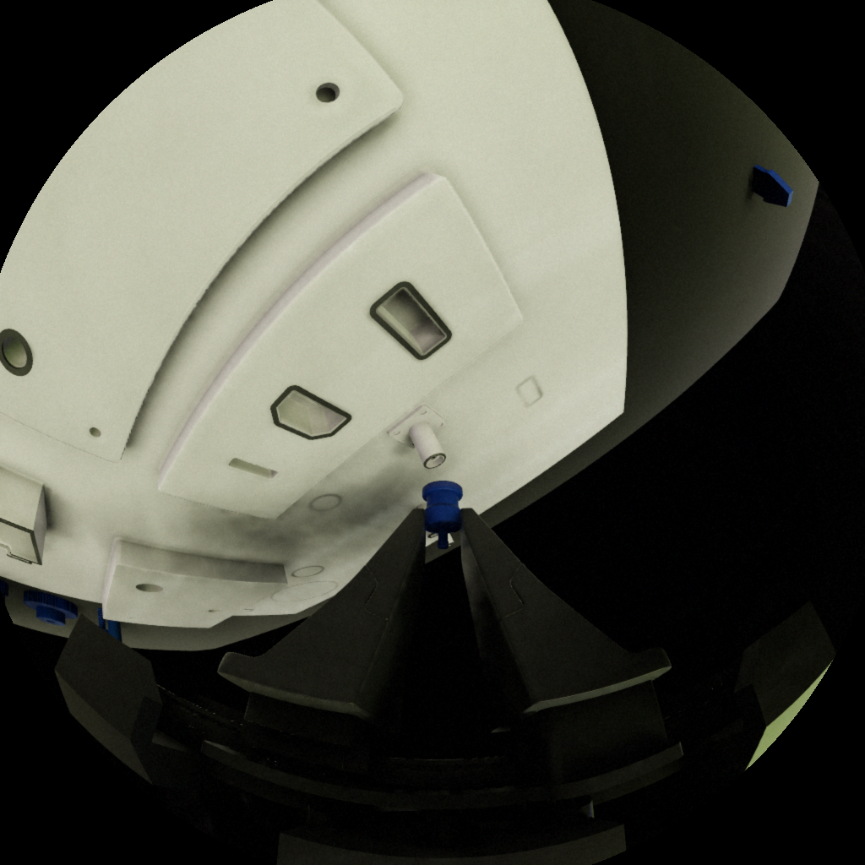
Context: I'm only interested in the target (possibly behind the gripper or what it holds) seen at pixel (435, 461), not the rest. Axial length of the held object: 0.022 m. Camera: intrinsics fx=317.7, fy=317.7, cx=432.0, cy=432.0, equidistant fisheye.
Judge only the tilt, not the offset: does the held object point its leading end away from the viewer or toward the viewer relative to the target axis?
Away
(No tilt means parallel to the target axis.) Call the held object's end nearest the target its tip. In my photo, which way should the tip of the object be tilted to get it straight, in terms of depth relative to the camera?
Toward the camera
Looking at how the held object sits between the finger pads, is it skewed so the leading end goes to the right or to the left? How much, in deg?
0 degrees
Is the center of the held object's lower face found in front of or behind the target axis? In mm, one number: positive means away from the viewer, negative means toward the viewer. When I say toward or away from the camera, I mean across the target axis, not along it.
8.3
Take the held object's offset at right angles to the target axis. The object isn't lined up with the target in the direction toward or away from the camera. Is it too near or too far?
Too far
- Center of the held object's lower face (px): (442, 489)
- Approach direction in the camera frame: [-0.39, -0.75, 0.54]
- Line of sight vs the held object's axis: 64 degrees
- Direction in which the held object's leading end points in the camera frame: [0.00, -0.81, 0.59]
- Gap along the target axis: 6.8 mm
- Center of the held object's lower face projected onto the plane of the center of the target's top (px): (434, 473)
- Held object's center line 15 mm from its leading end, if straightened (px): (460, 525)
